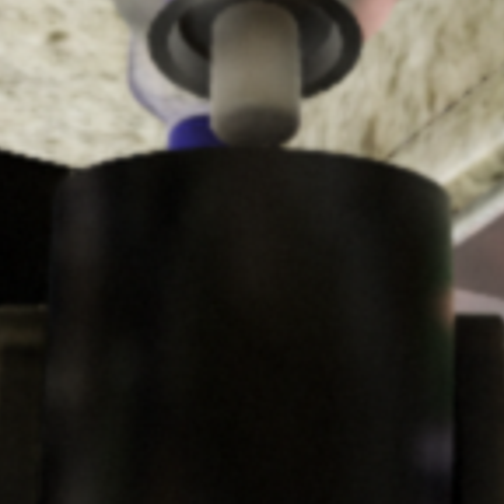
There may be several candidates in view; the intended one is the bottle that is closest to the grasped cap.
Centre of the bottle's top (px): (255, 131)
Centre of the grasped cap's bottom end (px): (253, 204)
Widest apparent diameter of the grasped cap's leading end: 396 px
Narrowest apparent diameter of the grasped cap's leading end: 100 px
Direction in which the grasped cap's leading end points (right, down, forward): [0.04, -0.98, 0.20]
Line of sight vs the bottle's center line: 57°
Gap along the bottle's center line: 9.0 mm
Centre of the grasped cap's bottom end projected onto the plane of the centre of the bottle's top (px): (253, 146)
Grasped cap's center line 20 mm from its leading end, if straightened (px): (252, 349)
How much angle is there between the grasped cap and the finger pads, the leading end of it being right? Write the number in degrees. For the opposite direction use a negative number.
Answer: 1
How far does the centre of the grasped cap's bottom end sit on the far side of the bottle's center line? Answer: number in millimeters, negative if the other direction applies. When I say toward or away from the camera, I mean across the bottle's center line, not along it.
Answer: 3.8
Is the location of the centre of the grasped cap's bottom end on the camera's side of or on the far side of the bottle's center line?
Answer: Far side
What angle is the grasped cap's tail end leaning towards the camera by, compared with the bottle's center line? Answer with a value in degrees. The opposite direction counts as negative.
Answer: -14
